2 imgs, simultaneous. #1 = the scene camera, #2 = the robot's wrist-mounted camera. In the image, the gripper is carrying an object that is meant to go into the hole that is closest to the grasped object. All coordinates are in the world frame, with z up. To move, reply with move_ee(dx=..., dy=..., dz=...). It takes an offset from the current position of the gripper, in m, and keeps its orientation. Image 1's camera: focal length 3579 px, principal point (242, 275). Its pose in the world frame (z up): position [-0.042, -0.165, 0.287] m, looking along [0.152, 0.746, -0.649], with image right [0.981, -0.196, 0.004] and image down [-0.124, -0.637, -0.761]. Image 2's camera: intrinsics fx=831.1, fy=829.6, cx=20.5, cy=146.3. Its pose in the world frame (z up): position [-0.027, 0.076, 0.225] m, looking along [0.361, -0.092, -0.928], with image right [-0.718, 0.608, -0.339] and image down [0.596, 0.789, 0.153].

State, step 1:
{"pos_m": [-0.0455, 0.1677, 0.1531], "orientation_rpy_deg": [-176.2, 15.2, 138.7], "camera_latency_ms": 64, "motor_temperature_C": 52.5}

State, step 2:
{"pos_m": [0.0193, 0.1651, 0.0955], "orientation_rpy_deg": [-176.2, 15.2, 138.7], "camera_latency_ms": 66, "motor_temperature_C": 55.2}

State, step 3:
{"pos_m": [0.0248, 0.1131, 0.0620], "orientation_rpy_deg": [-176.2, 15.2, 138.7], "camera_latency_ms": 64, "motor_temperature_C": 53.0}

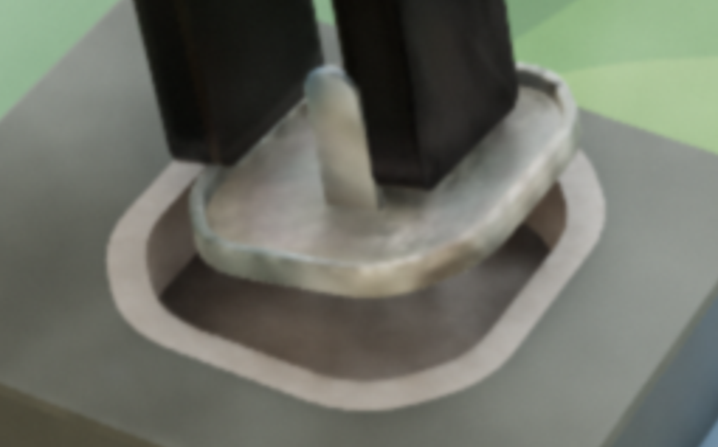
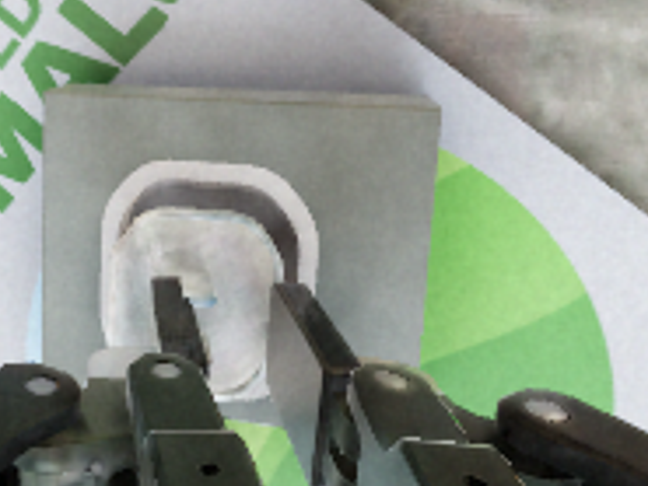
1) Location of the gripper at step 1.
[-0.0455, 0.1677, 0.1531]

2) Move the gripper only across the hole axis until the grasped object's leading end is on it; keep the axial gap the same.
move_ee(dx=-0.0033, dy=-0.0014, dz=0.0000)

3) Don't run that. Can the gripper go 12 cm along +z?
move_ee(dx=0.0000, dy=0.0000, dz=0.1200)

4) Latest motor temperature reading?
53.0 C
